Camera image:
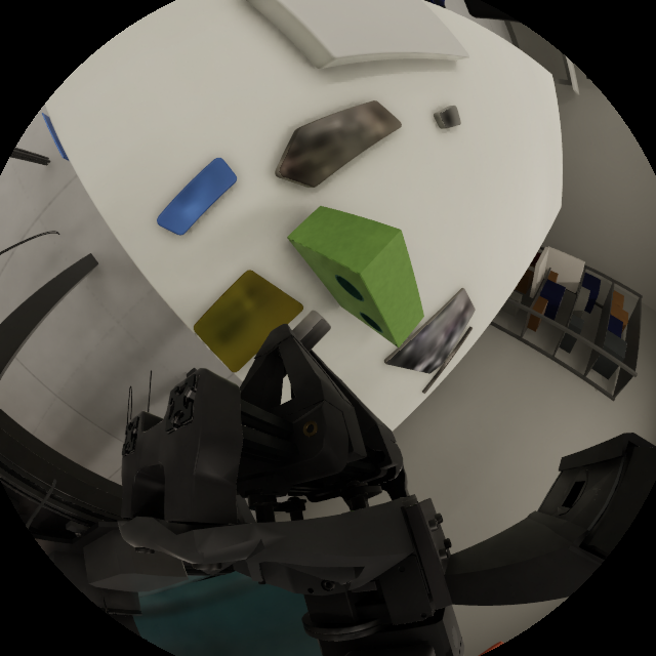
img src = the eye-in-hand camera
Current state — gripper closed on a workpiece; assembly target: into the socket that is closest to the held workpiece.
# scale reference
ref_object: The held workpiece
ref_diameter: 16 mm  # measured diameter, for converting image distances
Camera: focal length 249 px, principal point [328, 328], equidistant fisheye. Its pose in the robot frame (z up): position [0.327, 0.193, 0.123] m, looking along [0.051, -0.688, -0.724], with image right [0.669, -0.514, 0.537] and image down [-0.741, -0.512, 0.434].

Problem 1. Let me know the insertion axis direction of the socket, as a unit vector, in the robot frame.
[1.00, 0.00, 0.00]

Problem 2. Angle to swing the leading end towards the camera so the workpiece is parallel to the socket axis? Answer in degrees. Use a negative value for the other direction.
-1

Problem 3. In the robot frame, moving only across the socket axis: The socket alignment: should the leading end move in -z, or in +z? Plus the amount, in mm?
-z, 1.7 mm

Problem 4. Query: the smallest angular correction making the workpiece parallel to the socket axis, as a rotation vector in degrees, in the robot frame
[0, 2, 1]

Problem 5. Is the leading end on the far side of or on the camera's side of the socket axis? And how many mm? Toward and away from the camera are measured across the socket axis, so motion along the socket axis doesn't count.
Can't tell exactly from this view: probably between 8.0 mm to the camera's side and 4.0 mm to the far side. I'd look again from closer, or from another side.

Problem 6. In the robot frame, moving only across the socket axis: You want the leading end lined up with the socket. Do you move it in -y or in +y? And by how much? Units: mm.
-y, 1.2 mm
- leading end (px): [322, 317]
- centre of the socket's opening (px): [349, 288]
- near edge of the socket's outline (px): [352, 285]
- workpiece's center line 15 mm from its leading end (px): [305, 336]
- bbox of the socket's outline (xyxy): [336, 276, 362, 300]
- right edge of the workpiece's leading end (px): [332, 327]
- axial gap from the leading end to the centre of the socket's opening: 24.6 mm
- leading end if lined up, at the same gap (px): [322, 317]
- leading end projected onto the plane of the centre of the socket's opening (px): [350, 288]
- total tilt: 2°
